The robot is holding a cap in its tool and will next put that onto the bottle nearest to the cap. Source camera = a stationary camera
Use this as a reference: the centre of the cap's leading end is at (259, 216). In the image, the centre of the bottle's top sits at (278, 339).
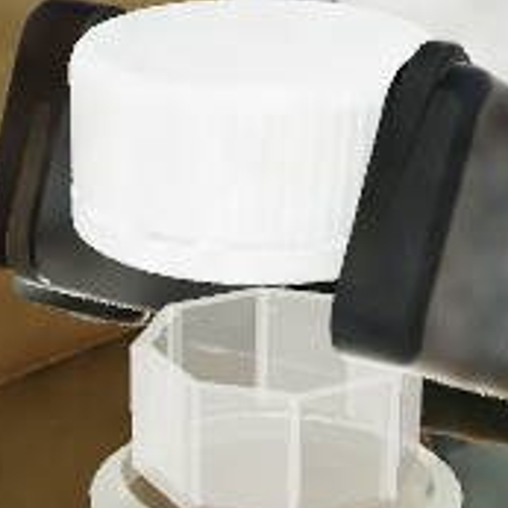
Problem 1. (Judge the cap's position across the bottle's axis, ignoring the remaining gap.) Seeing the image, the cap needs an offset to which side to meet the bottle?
The right
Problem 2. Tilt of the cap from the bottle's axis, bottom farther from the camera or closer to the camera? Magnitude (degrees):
Farther, 1°
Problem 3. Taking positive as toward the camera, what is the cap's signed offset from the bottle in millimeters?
+1.2 mm
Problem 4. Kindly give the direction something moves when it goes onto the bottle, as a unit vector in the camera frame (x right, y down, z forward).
[-0.01, 0.94, 0.35]
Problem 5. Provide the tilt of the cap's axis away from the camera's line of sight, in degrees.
70°
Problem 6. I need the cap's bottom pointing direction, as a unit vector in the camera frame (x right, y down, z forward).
[-0.01, 0.93, 0.36]
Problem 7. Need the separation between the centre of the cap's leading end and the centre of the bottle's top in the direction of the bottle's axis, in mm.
10.8 mm
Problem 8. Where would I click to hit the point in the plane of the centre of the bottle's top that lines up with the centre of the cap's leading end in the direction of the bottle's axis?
(258, 345)
